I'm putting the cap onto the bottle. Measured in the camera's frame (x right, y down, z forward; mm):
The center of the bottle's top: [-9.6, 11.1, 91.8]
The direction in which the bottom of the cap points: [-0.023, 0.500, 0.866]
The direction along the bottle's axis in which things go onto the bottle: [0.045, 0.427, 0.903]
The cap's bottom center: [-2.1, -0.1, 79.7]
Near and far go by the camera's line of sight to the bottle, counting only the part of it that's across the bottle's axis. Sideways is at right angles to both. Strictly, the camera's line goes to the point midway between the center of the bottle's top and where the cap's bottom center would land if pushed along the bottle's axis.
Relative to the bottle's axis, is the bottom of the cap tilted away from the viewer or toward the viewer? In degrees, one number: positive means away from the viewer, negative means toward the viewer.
-3
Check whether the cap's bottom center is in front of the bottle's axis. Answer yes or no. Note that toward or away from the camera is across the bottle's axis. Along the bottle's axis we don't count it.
no
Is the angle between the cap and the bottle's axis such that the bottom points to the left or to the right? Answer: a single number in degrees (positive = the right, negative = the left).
-5
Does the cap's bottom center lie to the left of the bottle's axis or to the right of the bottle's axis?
right
